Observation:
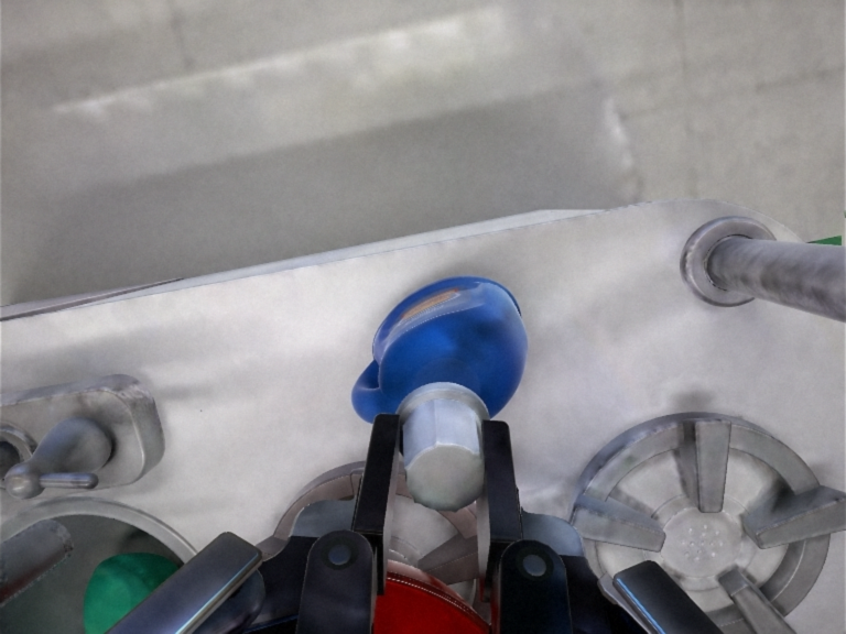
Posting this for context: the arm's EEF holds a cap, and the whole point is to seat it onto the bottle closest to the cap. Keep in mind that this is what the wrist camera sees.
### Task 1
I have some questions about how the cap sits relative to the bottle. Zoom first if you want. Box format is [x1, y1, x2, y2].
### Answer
[350, 300, 550, 500]
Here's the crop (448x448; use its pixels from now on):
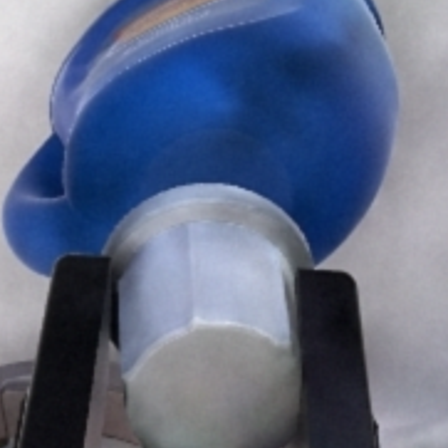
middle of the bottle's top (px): x=213, y=202
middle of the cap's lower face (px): x=205, y=277
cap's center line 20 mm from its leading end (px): x=214, y=379
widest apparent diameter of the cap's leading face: 216 px
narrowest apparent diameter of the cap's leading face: 185 px
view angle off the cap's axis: 32°
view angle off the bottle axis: 19°
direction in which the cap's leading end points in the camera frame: [-0.02, -0.36, 0.93]
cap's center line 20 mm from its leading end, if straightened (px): x=199, y=349
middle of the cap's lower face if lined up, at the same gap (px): x=205, y=289
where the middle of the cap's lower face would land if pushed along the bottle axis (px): x=213, y=191
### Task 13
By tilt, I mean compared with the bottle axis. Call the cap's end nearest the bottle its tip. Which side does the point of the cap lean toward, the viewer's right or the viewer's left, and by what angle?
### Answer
The viewer's left, 6°
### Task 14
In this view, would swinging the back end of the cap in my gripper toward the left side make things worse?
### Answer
No
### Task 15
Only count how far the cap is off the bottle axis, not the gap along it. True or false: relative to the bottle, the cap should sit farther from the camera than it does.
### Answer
True
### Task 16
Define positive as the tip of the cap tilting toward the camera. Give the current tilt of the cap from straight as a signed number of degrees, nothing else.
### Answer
10
